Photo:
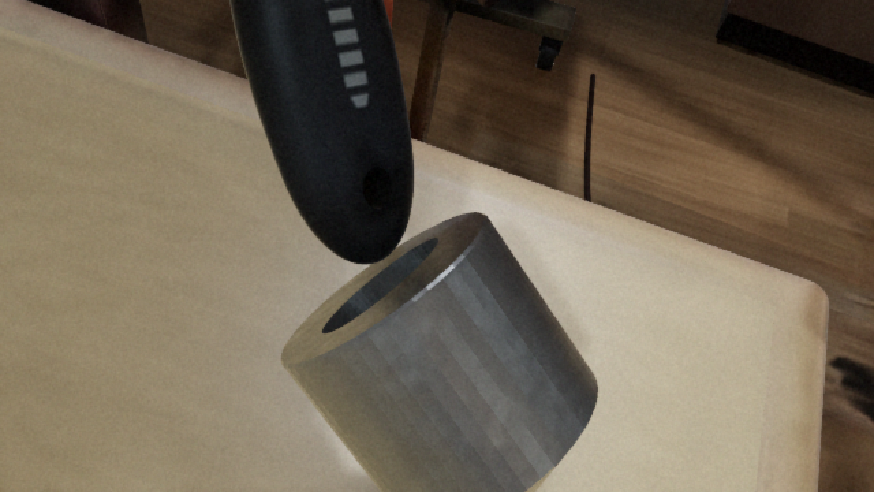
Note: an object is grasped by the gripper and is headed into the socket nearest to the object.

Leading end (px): (375, 262)
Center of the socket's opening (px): (381, 283)
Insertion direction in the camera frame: [0.56, 0.80, 0.21]
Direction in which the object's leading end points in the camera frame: [0.24, 0.96, 0.17]
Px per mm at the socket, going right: 5.5
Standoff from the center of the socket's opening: 2 mm
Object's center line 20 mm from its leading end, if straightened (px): (313, 177)
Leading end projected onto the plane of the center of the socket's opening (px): (381, 271)

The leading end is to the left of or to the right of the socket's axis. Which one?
Right

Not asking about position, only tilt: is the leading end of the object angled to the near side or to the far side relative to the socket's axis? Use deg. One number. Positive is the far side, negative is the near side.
0

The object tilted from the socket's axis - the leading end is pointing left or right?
Left

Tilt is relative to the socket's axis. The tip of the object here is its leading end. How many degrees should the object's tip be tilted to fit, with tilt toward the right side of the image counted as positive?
21°

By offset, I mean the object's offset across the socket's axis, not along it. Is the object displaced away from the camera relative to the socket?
Yes
